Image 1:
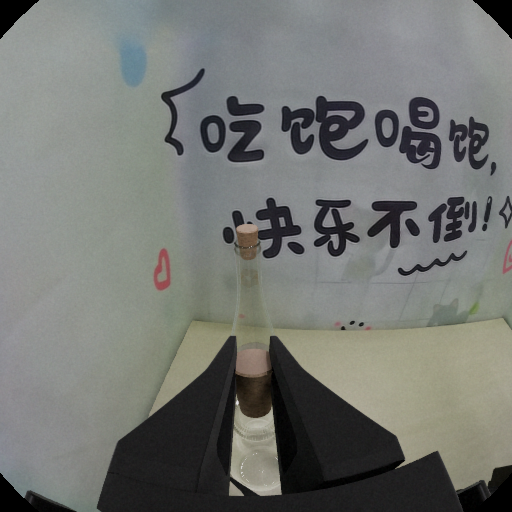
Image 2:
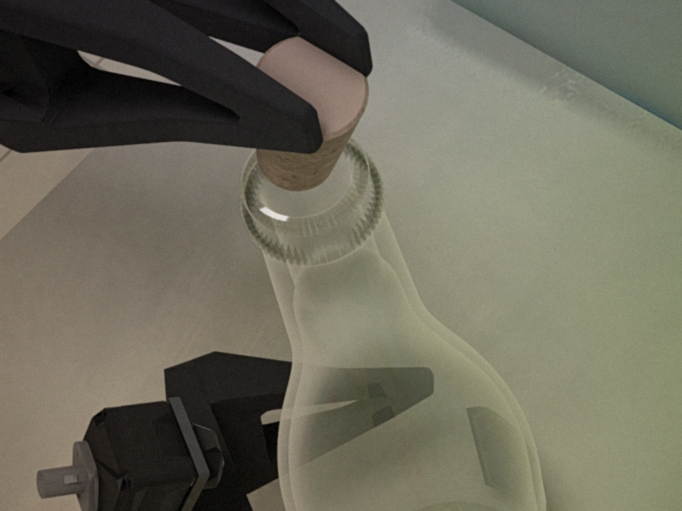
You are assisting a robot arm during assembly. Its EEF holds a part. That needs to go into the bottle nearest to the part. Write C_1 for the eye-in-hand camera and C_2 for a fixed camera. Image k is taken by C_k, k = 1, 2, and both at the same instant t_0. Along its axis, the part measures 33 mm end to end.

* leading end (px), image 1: (255, 407)
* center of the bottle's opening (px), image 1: (256, 410)
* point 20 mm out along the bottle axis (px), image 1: (254, 396)
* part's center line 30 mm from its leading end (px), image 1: (253, 366)
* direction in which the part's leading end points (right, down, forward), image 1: [0.03, 0.98, 0.18]
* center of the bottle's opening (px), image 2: (302, 172)
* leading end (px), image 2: (295, 156)
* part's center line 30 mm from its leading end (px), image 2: (309, 93)
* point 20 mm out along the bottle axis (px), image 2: (283, 118)
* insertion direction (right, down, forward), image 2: [0.18, 0.51, 0.84]
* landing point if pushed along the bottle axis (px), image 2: (300, 171)
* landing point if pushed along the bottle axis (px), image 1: (256, 411)
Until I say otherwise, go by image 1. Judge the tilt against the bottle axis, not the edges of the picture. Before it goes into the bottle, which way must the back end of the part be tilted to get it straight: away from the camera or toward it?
The back end must be tilted 19.8° toward the camera.
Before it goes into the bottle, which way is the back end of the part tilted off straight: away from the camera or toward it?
The back end is tilted 19.8° away from the camera.
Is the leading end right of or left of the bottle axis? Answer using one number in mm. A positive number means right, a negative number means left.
0.0
